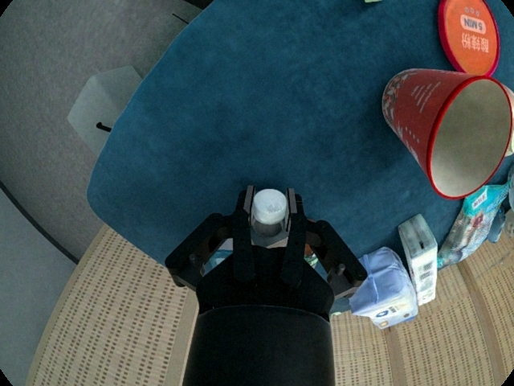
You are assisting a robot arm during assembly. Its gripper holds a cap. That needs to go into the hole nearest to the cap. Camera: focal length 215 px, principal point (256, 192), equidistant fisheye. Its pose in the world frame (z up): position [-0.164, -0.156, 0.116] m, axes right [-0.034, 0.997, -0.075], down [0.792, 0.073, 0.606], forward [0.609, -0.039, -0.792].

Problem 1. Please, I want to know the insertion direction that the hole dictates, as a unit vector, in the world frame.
[0.98, 0.00, -0.22]
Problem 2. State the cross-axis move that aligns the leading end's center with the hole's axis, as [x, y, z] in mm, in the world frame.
[0.0, 0.0, -0.2]
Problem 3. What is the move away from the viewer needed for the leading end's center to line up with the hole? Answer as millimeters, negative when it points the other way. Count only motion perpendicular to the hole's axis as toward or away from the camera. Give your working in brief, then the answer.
Leading end at (269, 211), hole at (267, 223)
Gap along the axis ≈ 21.9 mm
Pushed straight in, it lands at (267, 224)
Its miss has a component of 0.2 px toward the viewer
Scale that way ≈ 0.82 px/mm
Offset = 0.2 / 0.82 = 0.2 mm
So: +0.2
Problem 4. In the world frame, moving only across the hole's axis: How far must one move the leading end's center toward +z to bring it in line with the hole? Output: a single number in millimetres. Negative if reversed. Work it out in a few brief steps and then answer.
Move to the right ≈ -0.1 mm, along [0.01, 1.00, 0.04]
Move away from the viewer ≈ 0.2 mm, along [-0.22, 0.04, -0.98]
z: -0.1 × 0.04 + 0.2 × -0.98 = -0.2 mm
So: -0.2
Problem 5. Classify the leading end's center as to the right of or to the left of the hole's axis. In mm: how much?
right, 0.1 mm
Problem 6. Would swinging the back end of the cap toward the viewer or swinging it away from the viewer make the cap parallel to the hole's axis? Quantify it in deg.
toward, 4 degrees
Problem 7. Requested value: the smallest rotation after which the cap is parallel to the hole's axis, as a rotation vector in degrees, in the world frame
[0, 4, -1]
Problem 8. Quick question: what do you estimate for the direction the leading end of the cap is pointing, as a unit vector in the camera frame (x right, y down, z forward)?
[-0.01, 0.70, 0.71]
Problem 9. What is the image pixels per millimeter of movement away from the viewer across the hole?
0.8
